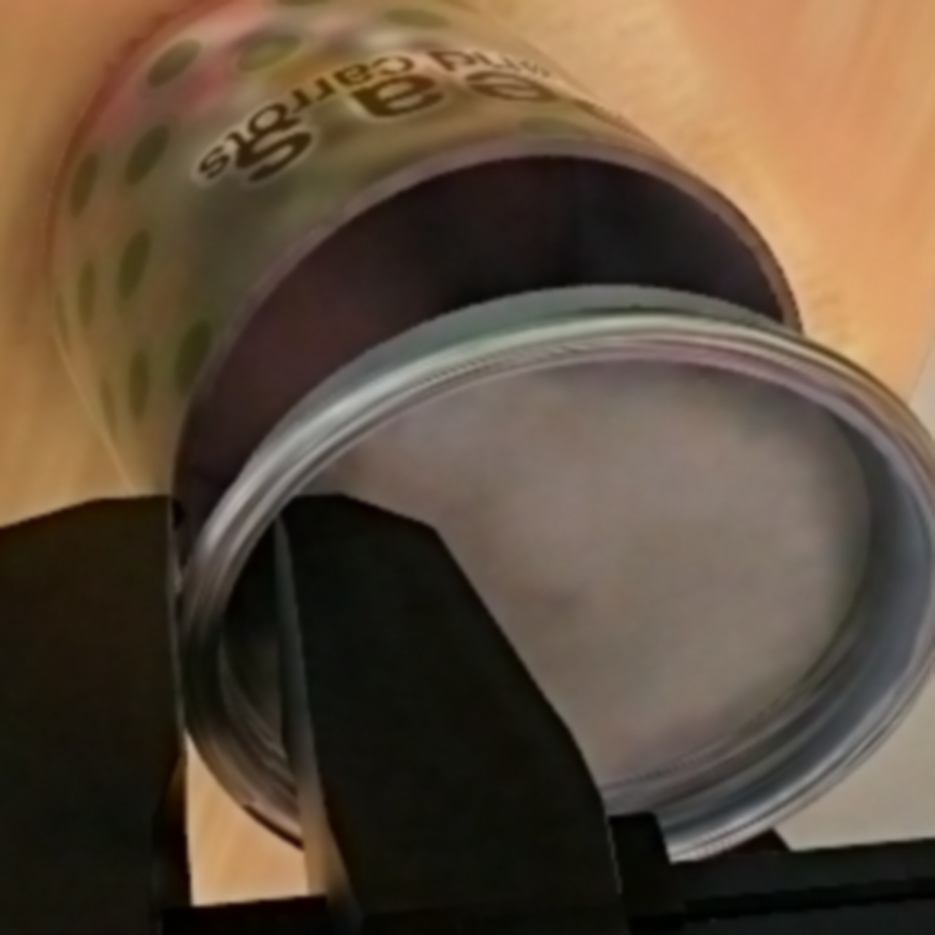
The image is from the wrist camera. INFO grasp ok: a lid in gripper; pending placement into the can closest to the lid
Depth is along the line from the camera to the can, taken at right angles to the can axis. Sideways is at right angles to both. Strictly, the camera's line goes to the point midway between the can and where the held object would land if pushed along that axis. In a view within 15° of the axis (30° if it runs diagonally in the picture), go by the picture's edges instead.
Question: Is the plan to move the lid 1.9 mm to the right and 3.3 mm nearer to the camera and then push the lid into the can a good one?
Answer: No. That move goes the wrong way. Swing the lid's rear end 17.0° to the right and 3.8° nearer to the camera, pivoting on its leading end. Move the lid 1.9 mm to the right and 3.3 mm further from the camera. Then guide it straight in.

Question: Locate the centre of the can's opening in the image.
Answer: (505, 470)

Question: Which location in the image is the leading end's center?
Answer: (558, 570)

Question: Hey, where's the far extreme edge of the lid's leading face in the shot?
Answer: (712, 748)

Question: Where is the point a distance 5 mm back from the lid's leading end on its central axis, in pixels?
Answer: (569, 611)

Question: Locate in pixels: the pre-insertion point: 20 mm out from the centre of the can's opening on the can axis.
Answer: (592, 576)

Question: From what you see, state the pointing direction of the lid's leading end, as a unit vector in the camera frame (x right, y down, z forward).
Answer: [-0.16, -0.72, 0.68]

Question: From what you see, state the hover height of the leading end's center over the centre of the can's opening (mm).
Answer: 20.7 mm

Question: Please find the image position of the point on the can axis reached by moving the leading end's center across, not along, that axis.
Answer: (595, 580)

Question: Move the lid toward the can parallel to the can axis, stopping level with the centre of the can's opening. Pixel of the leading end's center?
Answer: (471, 460)
